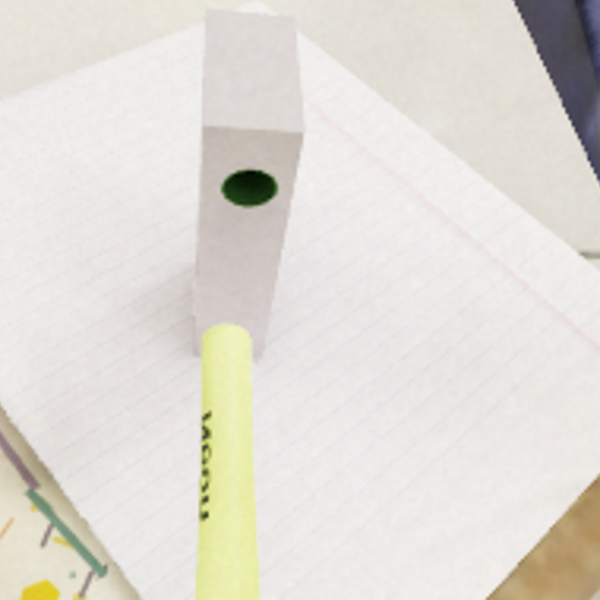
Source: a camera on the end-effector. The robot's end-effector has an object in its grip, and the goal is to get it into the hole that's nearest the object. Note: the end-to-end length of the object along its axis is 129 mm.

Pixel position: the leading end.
(226, 332)
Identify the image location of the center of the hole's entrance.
(249, 188)
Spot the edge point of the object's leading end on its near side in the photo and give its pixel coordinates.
(225, 319)
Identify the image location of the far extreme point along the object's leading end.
(226, 345)
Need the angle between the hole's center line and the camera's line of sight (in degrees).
47°
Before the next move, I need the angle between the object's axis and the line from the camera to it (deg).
58°
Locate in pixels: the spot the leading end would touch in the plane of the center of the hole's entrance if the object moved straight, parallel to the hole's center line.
(225, 185)
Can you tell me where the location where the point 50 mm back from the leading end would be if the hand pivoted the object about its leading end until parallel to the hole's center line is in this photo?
(226, 564)
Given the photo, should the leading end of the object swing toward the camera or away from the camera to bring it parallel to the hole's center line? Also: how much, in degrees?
0°
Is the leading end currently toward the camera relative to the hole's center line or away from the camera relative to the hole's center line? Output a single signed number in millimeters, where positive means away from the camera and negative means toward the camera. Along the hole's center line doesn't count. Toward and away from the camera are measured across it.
-1.1
